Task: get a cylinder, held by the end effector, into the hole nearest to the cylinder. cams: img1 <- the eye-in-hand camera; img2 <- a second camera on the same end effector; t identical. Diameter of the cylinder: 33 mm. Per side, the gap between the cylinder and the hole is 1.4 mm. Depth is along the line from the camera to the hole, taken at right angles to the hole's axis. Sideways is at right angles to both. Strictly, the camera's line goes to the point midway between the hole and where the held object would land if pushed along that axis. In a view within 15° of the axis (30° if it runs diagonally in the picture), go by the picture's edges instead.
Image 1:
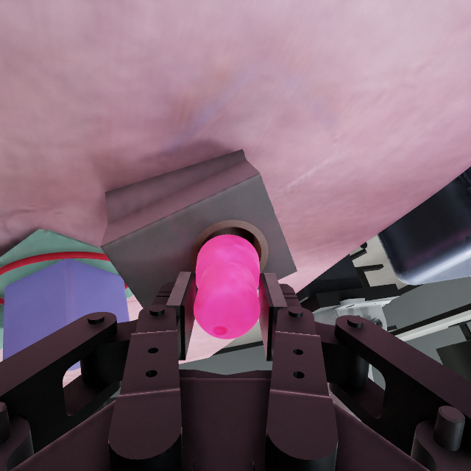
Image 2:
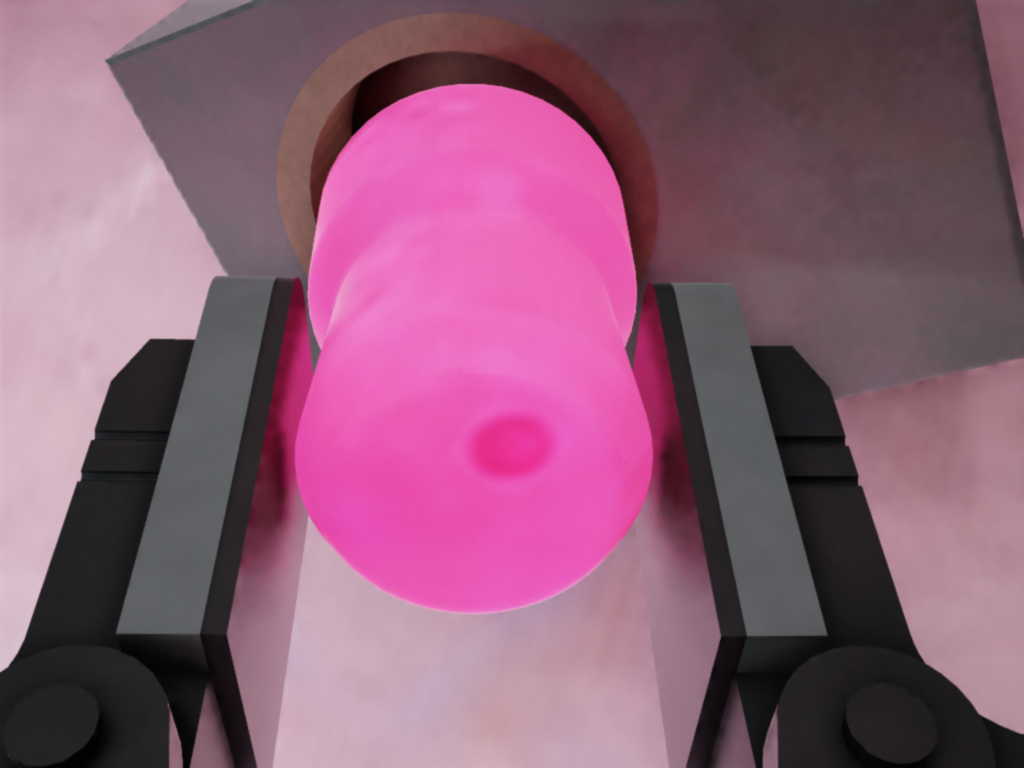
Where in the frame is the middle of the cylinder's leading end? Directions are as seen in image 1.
(228, 260)

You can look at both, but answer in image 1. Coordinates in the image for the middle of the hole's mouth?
(230, 256)

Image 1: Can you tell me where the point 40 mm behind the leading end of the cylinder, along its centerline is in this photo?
(227, 305)

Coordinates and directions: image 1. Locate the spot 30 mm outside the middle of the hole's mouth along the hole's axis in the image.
(241, 286)

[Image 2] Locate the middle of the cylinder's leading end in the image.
(472, 223)

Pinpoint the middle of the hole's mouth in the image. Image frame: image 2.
(463, 207)

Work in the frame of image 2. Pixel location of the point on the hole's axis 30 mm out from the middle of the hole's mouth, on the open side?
(400, 344)

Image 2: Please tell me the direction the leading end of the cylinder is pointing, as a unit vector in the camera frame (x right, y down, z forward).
[-0.03, -0.56, 0.83]

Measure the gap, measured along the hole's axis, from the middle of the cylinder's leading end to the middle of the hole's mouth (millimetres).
4 mm

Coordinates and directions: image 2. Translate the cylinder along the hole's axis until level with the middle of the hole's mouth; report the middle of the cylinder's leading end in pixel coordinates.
(479, 207)

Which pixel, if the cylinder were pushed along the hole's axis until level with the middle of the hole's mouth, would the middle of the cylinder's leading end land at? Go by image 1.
(226, 257)

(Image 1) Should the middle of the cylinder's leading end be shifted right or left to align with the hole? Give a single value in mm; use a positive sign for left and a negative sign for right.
-2

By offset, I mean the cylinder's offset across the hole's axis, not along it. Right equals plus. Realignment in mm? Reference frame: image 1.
2 mm

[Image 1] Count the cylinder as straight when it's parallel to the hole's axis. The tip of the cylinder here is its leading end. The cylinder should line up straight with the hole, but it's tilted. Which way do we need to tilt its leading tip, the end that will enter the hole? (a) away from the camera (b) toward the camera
b

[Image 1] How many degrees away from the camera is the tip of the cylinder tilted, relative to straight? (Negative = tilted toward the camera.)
4°

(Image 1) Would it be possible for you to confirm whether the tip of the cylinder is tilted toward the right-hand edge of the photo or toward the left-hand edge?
It is tilted toward the right-hand edge.
